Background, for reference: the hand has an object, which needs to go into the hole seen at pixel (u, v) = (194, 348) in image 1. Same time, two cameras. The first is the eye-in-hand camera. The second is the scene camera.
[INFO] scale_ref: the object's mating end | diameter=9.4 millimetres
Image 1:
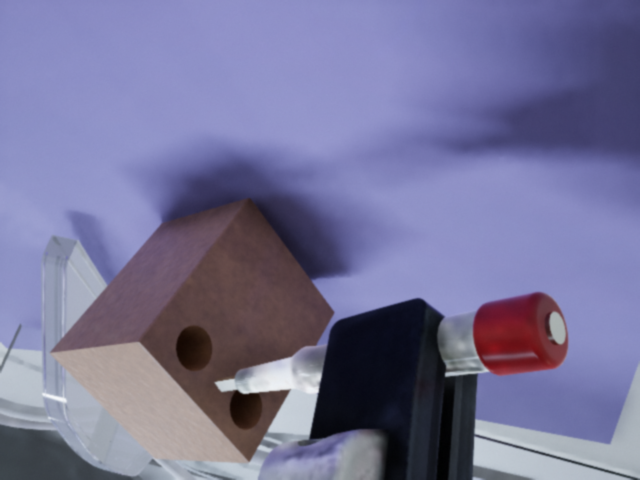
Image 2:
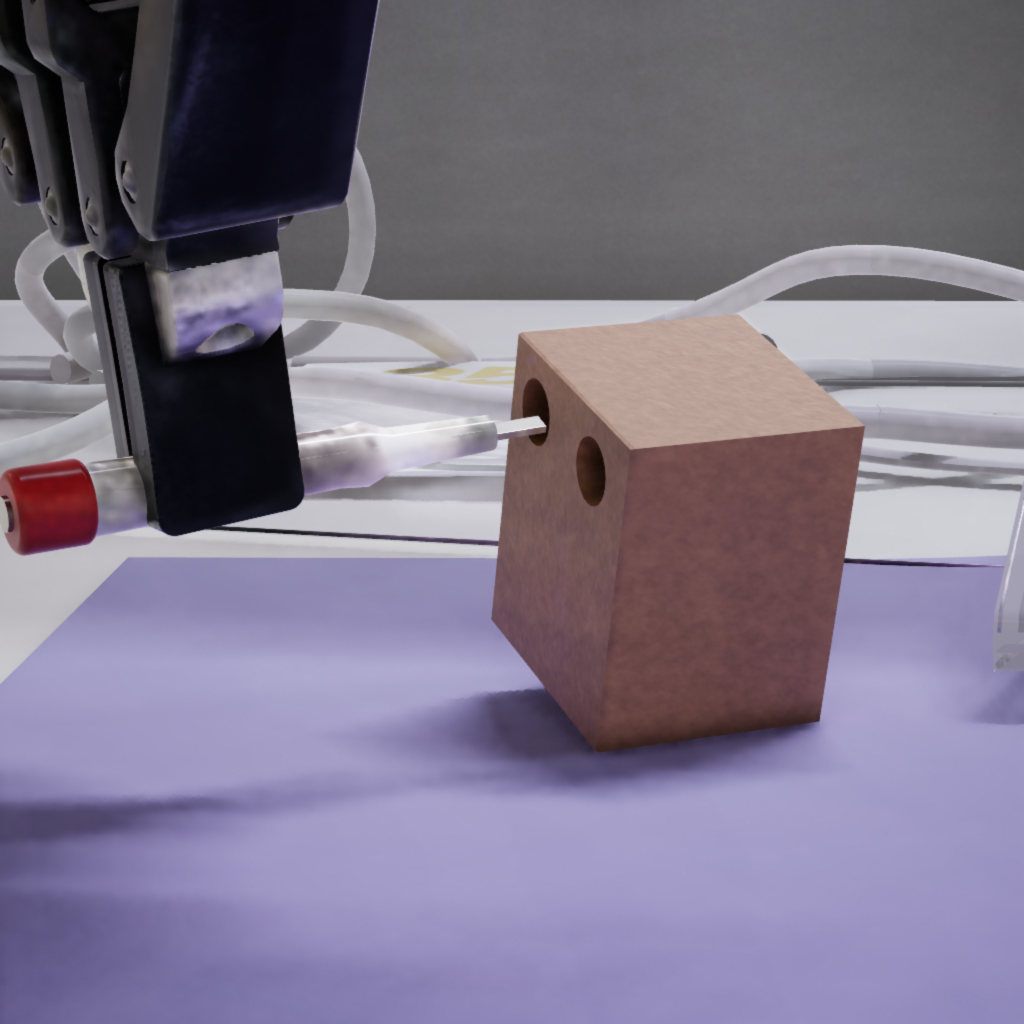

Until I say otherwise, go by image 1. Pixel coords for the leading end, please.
(219, 385)
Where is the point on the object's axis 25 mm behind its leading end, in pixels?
(297, 372)
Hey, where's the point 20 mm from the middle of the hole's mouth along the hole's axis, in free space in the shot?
(255, 341)
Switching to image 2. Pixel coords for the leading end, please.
(542, 424)
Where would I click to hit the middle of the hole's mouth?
(590, 471)
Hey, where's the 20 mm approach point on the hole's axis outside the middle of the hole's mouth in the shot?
(462, 484)
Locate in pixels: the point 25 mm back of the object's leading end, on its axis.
(385, 450)
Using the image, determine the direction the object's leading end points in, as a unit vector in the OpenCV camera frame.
[0.90, -0.16, 0.41]
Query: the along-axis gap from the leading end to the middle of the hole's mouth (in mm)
4.8
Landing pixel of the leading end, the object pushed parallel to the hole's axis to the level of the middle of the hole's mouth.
(572, 421)
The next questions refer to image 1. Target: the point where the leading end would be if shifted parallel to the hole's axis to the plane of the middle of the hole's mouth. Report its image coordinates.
(205, 386)
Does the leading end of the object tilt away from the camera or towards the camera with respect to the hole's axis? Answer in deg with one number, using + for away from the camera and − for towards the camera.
+1
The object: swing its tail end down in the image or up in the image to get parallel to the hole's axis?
Down
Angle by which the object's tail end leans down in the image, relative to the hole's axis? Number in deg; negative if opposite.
-4
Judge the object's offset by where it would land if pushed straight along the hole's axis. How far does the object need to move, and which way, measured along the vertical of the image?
8.7 mm toward the top
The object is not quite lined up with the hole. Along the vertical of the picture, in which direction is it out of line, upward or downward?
Downward
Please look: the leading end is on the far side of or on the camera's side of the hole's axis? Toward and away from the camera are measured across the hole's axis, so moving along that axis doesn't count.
Far side
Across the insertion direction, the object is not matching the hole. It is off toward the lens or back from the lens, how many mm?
Back from the lens, 2.5 mm.
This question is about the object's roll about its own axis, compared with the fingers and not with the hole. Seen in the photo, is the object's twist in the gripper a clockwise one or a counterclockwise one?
It's a clockwise twist.
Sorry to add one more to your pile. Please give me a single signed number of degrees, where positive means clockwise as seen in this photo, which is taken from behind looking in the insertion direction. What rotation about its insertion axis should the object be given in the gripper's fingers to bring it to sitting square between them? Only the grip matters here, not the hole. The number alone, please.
-25
